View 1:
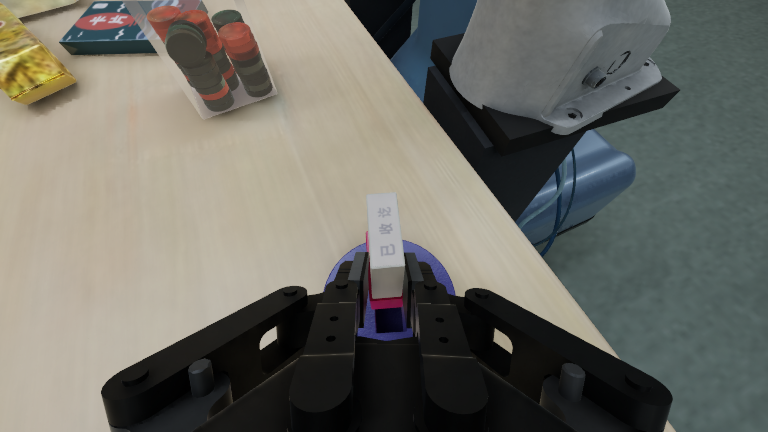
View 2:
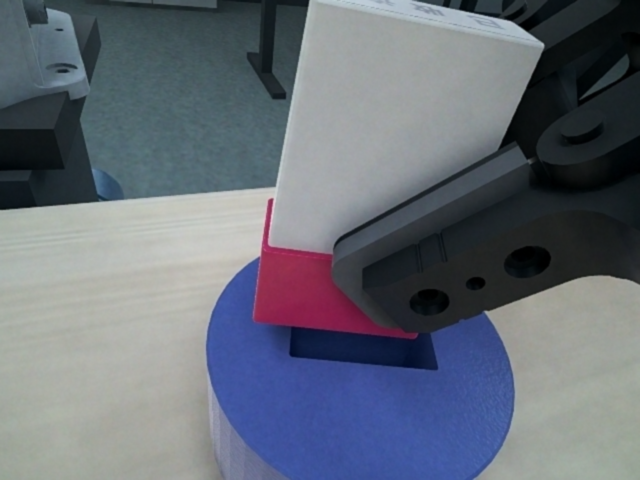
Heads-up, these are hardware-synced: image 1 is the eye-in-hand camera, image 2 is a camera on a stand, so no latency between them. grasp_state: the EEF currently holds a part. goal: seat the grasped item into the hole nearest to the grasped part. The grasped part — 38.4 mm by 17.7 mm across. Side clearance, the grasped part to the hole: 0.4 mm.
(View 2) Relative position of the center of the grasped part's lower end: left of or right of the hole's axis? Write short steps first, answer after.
Leading end at (334, 302), hole at (362, 334)
Gap along the axis ≈ 14.7 mm
Pushed straight in, it lands at (325, 338)
Its miss has a component of 34.3 px left
Scale that way ≈ 3.73 px/mm
Offset = 34.3 / 3.73 = 9.2 mm
Final answer: Left
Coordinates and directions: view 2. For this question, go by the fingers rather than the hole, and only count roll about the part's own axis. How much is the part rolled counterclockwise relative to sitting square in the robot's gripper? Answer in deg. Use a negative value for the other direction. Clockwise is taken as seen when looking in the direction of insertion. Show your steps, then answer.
Across its leading end, its midline runs from (256, 293) to (410, 310)
Square in the fingers, that would run from (257, 287) to (410, 316)
So it's rolled about 5° counterclockwise
Final answer: +5
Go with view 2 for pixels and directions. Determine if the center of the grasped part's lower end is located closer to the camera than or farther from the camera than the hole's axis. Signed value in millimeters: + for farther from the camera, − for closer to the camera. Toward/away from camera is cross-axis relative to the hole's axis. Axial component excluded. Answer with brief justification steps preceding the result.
View 2: leading end at (334, 302), hole at (362, 334)
View 1: leading end at (384, 275), hole at (389, 298)
Let g be the gap along the axis, d the offset away from view 2's camera, and s the offset to the right in view 2
s ≈ -9.2 mm
In view 2 it looks 4.9 mm out along the axis: 0.63 g + 0.77 d + 0.05 s = 4.9
In view 1 it looks -3.7 mm across the axis (right is positive): 0.99 d - 0.15 s = -3.7
Solving: g = 14.8 mm, d = -5.1 mm
Final answer: -5.1
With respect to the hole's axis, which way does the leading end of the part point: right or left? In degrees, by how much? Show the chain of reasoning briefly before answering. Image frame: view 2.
Leading end at (334, 302)
50 mm back along its center line: (394, 107)
If it were straight, that would be at (384, 106)
The difference has a component of 10.5 px right
At about 5.94 px/mm, that's 10.5 / 5.94 = 1.8 mm
Its tail end leans asin(1.8 / 50) = 2° that way, so its leading end points left
Final answer: Left, 2°
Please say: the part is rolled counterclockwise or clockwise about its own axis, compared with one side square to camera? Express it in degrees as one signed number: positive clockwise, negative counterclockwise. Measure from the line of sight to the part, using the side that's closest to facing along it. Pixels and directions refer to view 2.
-15
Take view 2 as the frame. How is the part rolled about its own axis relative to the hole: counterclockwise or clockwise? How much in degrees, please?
Counterclockwise, 1°
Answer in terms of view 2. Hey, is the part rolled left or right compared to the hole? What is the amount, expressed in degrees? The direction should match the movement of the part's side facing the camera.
Right, 1°
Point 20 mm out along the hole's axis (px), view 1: (389, 289)
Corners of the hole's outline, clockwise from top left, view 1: (372, 269), (401, 267), (407, 331), (375, 333)
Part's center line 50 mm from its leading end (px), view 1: (384, 242)
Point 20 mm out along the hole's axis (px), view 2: (379, 284)
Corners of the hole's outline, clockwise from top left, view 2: (293, 301), (426, 314), (439, 370), (289, 356)
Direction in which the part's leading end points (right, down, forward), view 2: [-0.18, 0.75, 0.64]
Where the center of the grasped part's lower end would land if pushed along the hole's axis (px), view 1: (384, 282)
